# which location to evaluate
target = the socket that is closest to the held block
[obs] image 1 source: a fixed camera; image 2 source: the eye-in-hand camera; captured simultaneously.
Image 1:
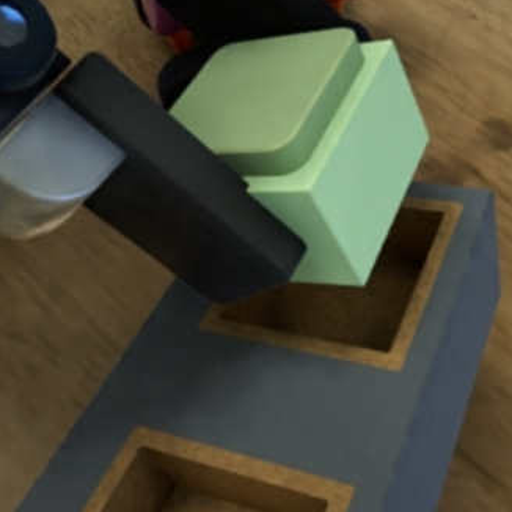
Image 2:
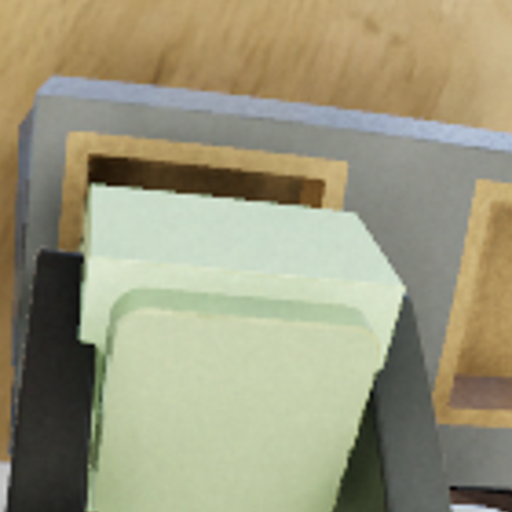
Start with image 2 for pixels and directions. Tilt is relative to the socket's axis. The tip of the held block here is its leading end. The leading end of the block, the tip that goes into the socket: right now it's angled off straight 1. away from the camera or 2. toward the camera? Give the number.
2
